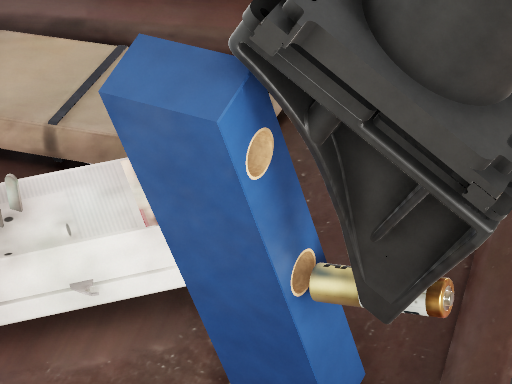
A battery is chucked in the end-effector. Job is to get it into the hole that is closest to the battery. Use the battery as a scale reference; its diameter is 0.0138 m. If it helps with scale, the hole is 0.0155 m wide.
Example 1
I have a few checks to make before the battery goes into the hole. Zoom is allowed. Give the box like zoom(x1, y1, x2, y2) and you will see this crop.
zoom(240, 154, 470, 384)
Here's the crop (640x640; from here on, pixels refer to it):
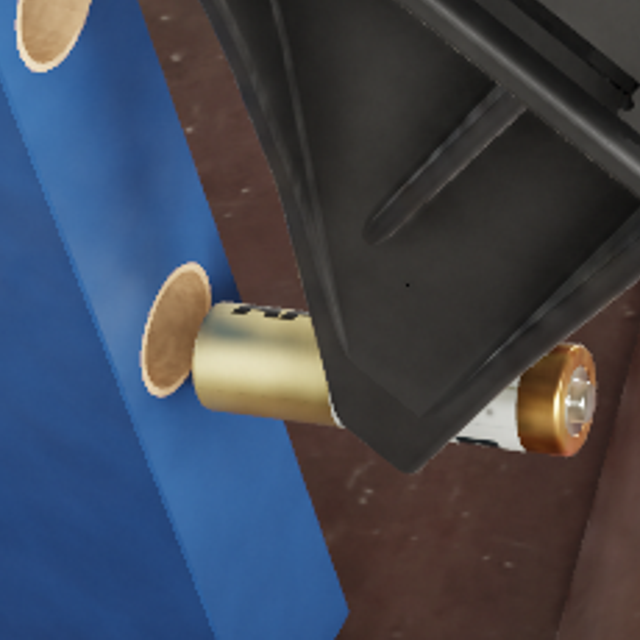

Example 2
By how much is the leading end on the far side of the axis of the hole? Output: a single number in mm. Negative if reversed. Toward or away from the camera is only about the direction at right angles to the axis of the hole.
0.6

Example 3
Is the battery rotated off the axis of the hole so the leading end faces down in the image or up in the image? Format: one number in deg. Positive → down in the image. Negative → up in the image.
9
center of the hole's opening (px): (176, 329)
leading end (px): (213, 355)
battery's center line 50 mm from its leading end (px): (587, 402)
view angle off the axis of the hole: 64°
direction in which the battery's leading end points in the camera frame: [-0.89, -0.09, 0.44]
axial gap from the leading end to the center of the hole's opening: 5.8 mm
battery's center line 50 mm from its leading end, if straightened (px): (571, 462)
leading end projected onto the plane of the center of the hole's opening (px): (174, 343)
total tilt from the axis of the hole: 9°
